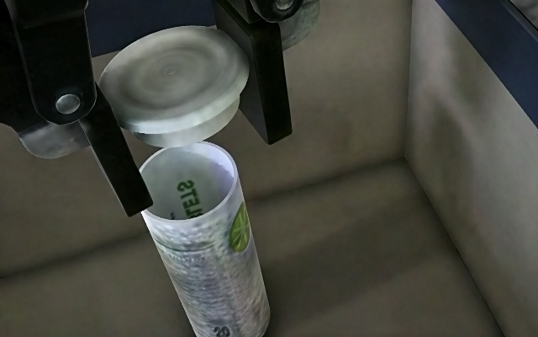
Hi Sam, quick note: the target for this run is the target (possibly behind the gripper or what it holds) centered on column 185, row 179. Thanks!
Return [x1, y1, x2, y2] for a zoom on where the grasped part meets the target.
[60, 27, 370, 337]
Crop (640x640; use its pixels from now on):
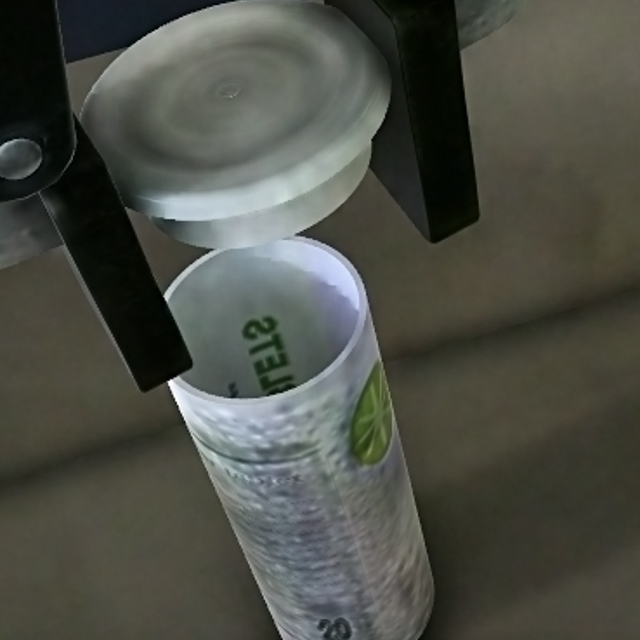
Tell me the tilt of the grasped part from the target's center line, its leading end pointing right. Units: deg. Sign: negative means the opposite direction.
2
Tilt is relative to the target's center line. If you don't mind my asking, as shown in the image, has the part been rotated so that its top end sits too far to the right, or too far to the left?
Its top end sits 2° too far to the left.
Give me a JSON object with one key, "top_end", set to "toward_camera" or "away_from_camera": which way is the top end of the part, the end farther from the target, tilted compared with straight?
{"top_end": "away_from_camera"}
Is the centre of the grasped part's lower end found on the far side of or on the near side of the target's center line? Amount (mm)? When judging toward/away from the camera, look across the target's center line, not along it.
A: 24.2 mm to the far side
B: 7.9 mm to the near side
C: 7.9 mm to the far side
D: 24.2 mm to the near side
B
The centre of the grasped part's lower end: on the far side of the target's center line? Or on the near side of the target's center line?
near side
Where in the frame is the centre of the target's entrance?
(259, 315)
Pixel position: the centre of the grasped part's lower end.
(255, 163)
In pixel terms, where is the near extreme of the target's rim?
(283, 393)
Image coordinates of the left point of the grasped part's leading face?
(141, 201)
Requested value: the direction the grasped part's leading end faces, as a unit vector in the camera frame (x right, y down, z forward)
[0.17, 0.68, 0.72]
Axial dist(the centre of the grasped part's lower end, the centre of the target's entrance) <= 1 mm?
no
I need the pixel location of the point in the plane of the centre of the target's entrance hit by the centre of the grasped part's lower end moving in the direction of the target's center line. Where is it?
(310, 346)
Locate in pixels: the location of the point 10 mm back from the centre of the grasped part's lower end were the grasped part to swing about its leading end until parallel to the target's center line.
(236, 99)
